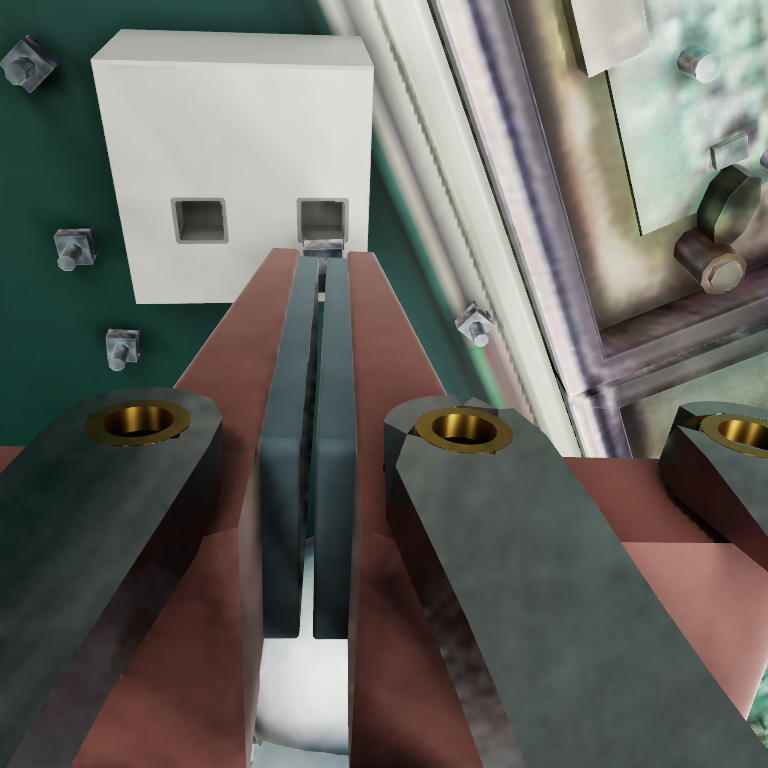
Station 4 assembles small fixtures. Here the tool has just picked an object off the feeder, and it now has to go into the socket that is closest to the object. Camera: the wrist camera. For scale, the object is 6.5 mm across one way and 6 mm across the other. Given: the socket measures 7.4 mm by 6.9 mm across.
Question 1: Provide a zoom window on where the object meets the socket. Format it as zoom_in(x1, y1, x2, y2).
zoom_in(270, 170, 430, 330)
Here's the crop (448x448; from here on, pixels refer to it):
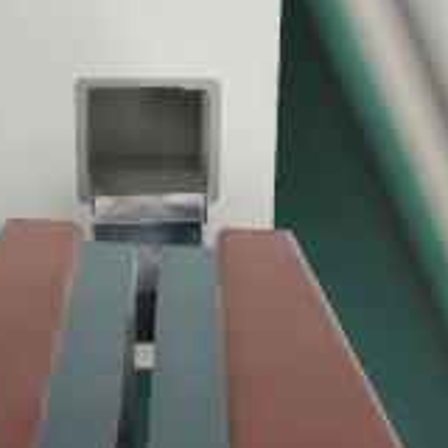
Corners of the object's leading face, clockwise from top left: (95, 191), (208, 187), (213, 271), (103, 274)
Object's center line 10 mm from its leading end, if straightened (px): (163, 313)
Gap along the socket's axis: 7.6 mm
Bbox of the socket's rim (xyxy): [85, 87, 210, 195]
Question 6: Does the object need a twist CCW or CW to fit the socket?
It needs a 3.9° twist CW.
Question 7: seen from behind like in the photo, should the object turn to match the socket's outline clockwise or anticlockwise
clockwise
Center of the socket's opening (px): (148, 142)
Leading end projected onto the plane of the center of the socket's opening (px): (149, 177)
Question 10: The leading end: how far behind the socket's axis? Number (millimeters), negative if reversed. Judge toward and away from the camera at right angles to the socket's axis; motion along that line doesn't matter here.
2.2
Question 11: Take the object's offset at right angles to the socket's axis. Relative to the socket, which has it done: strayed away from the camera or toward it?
away
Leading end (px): (155, 231)
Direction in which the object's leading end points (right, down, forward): [-0.02, -0.59, 0.81]
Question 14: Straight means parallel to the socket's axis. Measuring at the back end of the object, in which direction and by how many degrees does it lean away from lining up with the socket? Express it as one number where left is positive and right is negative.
+5.2°
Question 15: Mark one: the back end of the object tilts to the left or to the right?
left
